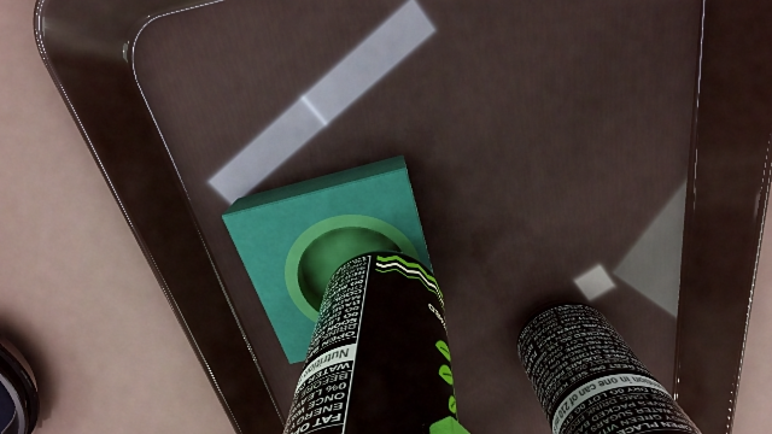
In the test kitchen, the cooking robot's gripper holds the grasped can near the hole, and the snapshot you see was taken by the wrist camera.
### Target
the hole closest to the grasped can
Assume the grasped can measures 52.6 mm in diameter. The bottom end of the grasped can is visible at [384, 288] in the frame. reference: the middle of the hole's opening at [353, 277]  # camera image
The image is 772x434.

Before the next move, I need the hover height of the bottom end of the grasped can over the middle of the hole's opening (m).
0.008 m

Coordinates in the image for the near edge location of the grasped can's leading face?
[387, 248]

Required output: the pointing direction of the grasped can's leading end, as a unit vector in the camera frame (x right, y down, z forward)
[0.05, -0.45, 0.89]

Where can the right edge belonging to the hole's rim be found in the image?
[409, 280]

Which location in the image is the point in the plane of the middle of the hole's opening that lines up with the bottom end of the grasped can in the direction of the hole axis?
[384, 278]

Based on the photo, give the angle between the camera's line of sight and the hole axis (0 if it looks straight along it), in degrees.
32°

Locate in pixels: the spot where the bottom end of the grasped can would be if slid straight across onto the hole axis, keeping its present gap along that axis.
[352, 287]

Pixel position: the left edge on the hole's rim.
[297, 275]

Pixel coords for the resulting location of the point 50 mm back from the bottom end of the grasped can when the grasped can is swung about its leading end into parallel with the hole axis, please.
[386, 365]

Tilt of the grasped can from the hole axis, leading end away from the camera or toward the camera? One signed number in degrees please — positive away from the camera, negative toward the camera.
-4

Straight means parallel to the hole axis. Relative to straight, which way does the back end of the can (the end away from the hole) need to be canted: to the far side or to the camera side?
Camera side
